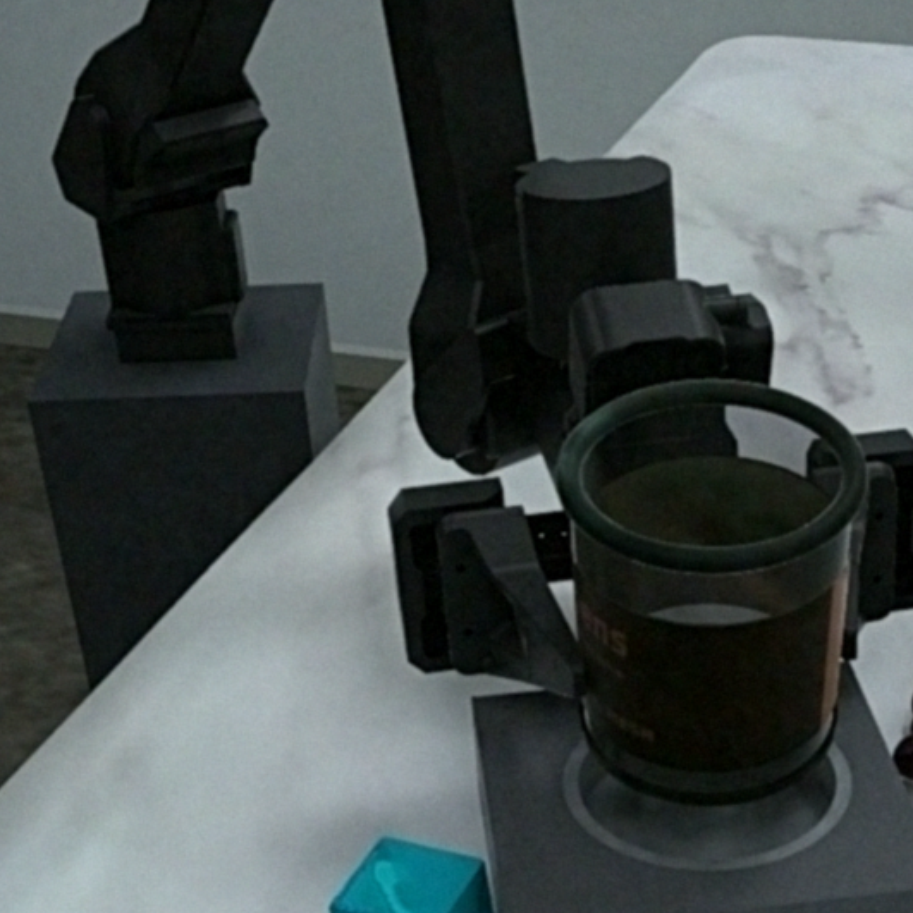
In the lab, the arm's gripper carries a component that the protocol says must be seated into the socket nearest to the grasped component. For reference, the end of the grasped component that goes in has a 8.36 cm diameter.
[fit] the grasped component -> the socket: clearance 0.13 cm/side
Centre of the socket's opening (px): (707, 778)
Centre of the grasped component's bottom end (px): (708, 716)
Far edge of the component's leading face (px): (709, 634)
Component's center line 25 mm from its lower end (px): (709, 658)
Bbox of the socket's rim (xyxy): [578, 705, 836, 859]
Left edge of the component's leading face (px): (580, 715)
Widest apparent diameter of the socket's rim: 258 px
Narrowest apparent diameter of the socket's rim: 154 px
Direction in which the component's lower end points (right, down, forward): [0.02, 0.72, 0.70]
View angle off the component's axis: 47°
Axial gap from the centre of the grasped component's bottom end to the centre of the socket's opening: 25 mm
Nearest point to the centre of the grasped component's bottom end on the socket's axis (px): (707, 716)
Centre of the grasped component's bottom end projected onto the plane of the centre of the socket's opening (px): (707, 779)

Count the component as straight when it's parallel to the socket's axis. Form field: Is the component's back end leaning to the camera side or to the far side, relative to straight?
The back end leans 8° to the camera side.

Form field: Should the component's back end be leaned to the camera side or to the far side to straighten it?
The back end should be leaned 8° to the far side.

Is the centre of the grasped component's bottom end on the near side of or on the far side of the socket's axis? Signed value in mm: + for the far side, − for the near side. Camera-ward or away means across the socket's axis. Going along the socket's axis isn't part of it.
0
